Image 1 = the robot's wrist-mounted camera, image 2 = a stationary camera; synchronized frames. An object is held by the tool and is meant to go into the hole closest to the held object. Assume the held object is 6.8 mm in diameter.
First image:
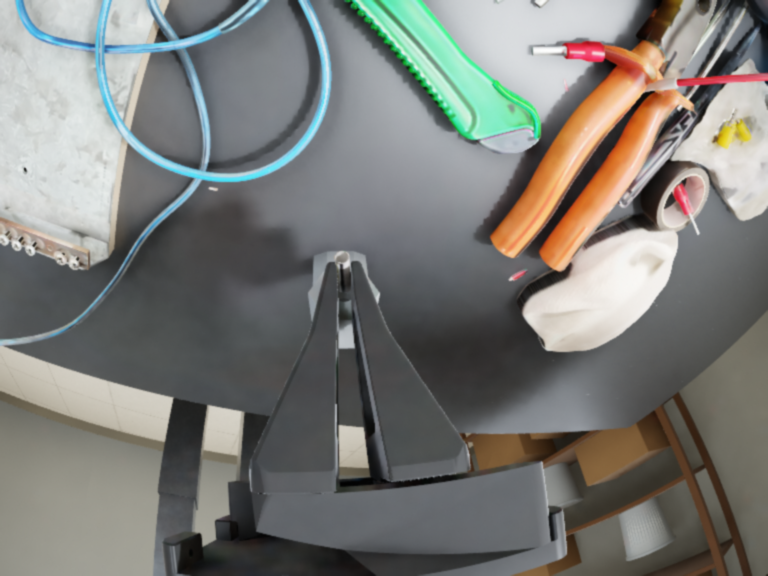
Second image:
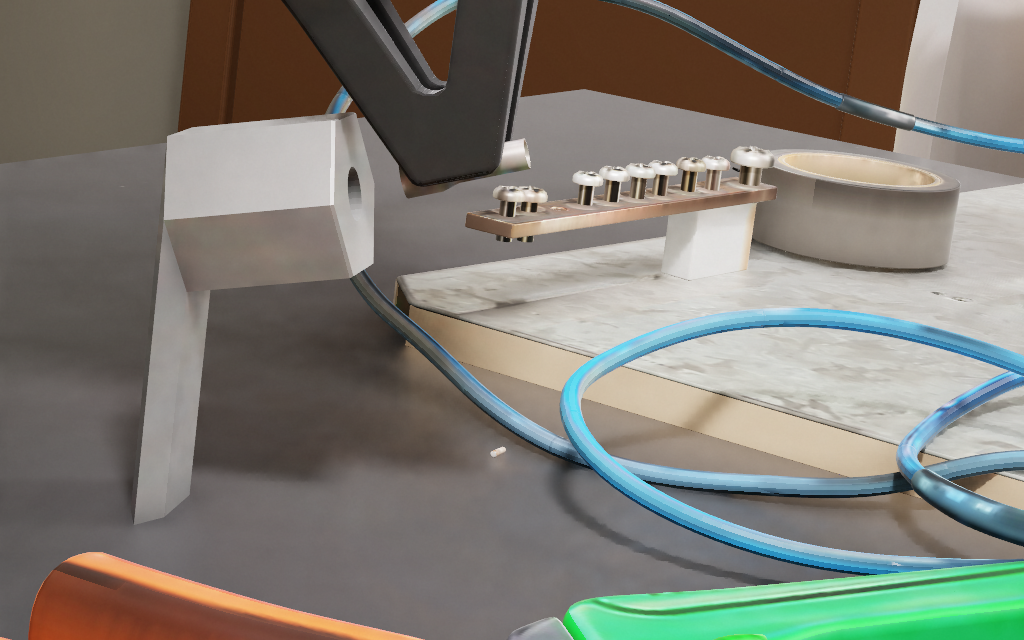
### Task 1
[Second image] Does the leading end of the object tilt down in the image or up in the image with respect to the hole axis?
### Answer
Down
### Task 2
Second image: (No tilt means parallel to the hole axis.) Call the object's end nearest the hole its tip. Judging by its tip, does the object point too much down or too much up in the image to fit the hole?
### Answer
down
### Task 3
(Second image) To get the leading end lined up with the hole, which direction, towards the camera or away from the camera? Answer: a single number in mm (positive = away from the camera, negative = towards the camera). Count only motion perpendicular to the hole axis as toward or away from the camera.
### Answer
0.2
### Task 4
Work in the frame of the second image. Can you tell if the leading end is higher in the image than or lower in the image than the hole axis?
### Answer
Higher
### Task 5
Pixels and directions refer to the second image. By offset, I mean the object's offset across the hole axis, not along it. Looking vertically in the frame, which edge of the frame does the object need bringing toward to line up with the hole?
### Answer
The bottom edge
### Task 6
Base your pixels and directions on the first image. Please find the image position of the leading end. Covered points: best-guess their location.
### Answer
[344, 284]
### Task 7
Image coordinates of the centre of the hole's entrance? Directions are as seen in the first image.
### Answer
[343, 292]
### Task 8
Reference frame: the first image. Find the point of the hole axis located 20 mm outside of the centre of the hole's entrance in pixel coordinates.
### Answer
[344, 263]
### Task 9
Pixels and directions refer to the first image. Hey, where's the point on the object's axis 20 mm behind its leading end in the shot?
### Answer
[341, 258]
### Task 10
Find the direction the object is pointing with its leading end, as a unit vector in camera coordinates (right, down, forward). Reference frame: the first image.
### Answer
[-0.05, 0.45, 0.89]
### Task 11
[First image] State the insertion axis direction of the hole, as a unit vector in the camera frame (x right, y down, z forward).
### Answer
[-0.11, 0.53, 0.84]
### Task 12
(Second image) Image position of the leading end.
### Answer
[404, 177]
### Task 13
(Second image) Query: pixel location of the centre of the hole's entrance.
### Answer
[354, 193]
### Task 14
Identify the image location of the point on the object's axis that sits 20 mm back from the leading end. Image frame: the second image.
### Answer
[523, 154]
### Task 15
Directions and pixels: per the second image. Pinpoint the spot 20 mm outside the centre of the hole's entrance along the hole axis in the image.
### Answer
[473, 183]
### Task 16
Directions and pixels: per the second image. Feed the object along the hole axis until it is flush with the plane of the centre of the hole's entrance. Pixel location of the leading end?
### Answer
[353, 182]
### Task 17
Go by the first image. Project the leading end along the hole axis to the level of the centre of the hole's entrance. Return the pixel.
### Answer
[344, 296]
